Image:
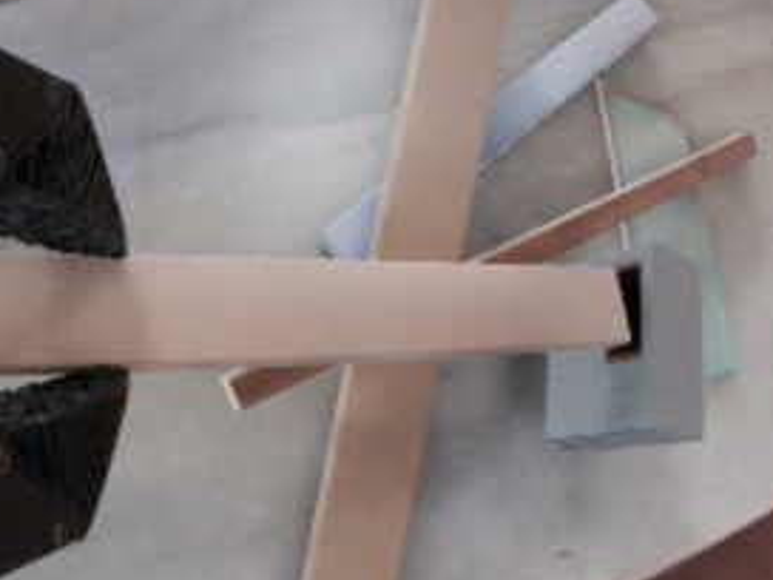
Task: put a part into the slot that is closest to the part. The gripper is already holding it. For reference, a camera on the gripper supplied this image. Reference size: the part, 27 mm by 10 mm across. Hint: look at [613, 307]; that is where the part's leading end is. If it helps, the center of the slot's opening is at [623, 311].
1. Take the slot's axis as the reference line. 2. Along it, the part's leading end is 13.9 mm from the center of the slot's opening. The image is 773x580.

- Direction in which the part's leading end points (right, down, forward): [0.82, 0.01, 0.58]
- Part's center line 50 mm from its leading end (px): [508, 309]
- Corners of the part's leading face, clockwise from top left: [594, 275], [614, 266], [631, 341], [610, 348]
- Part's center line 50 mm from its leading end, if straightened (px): [514, 272]

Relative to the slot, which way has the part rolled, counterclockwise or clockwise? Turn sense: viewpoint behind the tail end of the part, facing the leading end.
Counterclockwise
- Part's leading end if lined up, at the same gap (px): [600, 303]

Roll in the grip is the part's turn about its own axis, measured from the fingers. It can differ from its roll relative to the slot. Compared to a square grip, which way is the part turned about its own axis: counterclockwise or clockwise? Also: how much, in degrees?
Counterclockwise, 14 deg
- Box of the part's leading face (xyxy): [594, 266, 631, 348]
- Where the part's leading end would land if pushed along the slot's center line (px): [636, 316]

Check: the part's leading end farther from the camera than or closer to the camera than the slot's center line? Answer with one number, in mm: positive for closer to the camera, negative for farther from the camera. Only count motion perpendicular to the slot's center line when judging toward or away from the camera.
+6
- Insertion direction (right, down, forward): [0.78, 0.25, 0.58]
